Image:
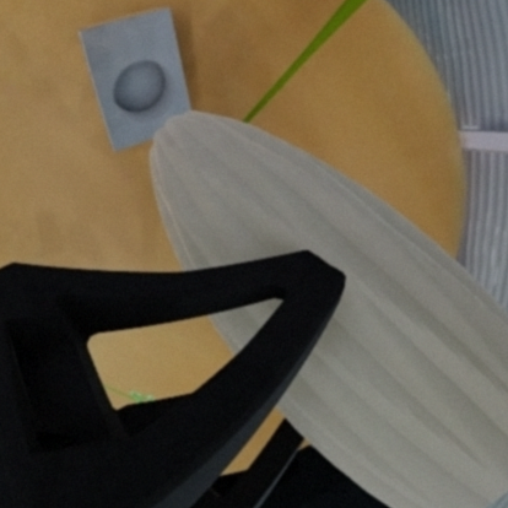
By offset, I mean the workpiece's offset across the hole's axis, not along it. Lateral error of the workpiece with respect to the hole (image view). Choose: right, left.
Left
